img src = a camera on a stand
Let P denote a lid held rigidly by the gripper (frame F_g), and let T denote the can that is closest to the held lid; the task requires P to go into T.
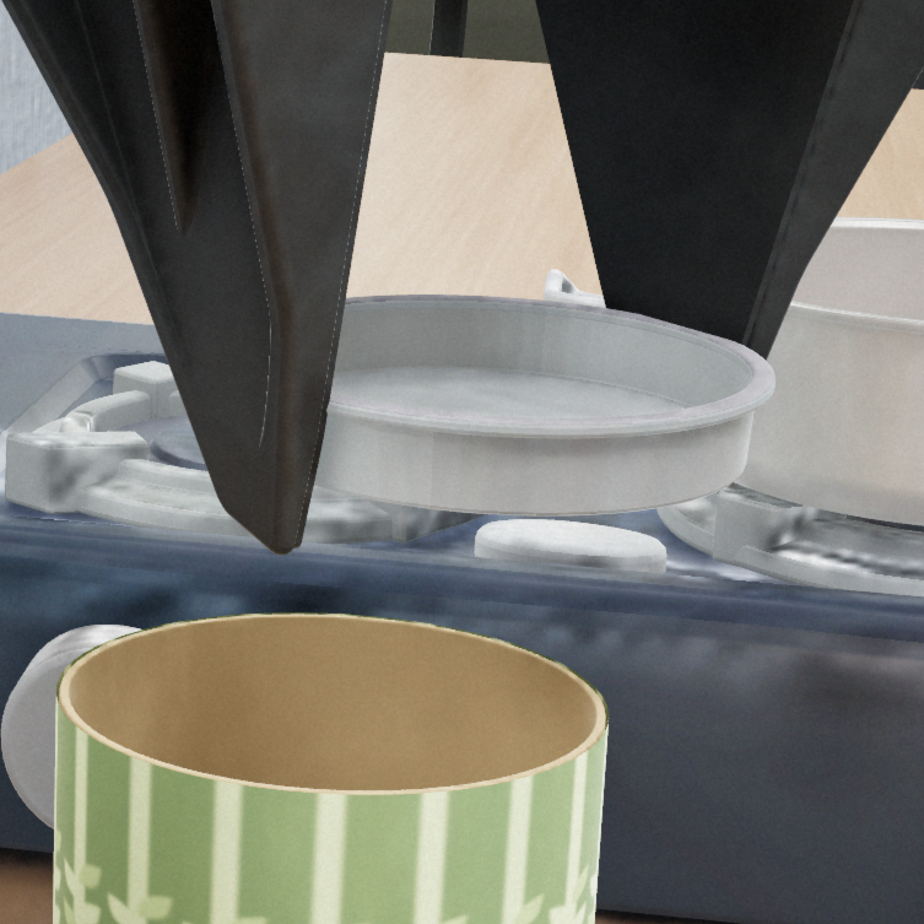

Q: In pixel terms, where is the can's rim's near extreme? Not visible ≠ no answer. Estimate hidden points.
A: (321, 789)
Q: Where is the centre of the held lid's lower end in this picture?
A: (490, 445)
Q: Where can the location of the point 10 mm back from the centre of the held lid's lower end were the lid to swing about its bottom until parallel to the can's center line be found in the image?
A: (495, 360)
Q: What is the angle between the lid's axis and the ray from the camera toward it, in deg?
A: 75°
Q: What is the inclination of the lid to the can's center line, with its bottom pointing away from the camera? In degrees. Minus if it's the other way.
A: 1
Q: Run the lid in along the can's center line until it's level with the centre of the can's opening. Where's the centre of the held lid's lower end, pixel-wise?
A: (475, 675)
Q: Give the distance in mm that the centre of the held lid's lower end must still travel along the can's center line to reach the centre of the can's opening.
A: 27.9 mm
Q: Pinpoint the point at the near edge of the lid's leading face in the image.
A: (492, 516)
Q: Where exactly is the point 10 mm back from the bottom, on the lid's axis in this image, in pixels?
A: (495, 361)
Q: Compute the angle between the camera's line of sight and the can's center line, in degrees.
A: 71°
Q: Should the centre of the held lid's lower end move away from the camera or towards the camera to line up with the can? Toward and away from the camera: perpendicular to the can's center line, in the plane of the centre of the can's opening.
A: towards
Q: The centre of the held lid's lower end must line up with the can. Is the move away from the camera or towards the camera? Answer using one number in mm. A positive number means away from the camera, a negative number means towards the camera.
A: -10.5
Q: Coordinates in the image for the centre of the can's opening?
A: (333, 696)
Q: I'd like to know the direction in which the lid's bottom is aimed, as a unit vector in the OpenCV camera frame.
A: [-0.05, 0.96, 0.28]
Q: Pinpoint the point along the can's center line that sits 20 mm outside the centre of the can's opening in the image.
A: (342, 527)
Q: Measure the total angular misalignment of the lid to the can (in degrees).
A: 1°
